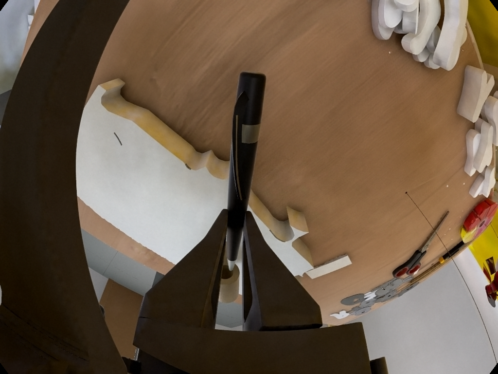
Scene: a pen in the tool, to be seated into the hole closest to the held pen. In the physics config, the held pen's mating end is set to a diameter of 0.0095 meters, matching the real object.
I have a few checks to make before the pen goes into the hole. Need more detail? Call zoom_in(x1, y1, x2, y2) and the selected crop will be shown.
zoom_in(180, 230, 280, 330)
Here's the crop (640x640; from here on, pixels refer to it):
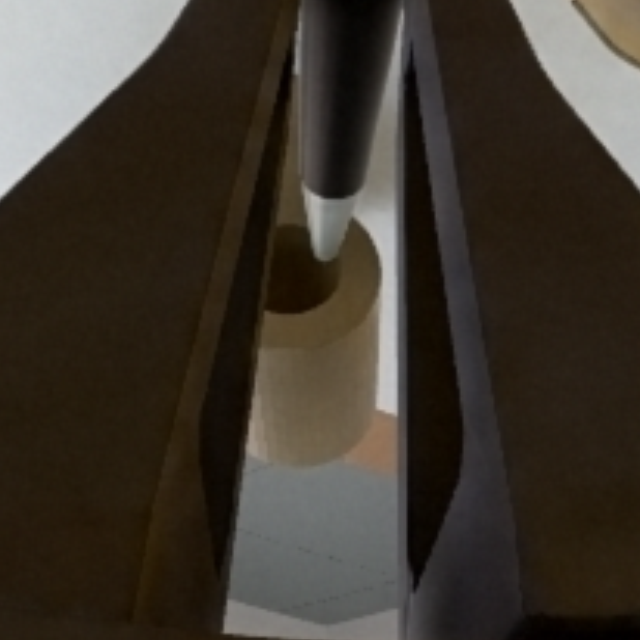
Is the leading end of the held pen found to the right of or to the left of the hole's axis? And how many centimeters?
right, 0.49 cm
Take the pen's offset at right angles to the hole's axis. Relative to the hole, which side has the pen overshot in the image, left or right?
Right
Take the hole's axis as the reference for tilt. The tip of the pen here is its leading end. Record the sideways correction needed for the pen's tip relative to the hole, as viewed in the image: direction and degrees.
Right, 3.4°
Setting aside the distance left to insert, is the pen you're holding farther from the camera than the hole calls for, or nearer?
Farther
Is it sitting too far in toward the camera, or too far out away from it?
Too far out away from it
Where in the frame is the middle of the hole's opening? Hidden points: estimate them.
[288, 268]
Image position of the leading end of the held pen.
[324, 254]
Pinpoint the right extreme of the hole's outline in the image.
[342, 266]
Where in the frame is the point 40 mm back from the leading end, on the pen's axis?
[343, 72]
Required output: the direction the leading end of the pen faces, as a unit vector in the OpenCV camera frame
[-0.11, 0.79, 0.60]
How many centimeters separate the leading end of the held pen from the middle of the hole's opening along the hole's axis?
0.04 cm
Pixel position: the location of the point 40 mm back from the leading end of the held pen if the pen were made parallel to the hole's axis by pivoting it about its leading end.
[321, 65]
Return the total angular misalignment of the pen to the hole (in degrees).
3.7°
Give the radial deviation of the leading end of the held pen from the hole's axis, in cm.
0.52 cm
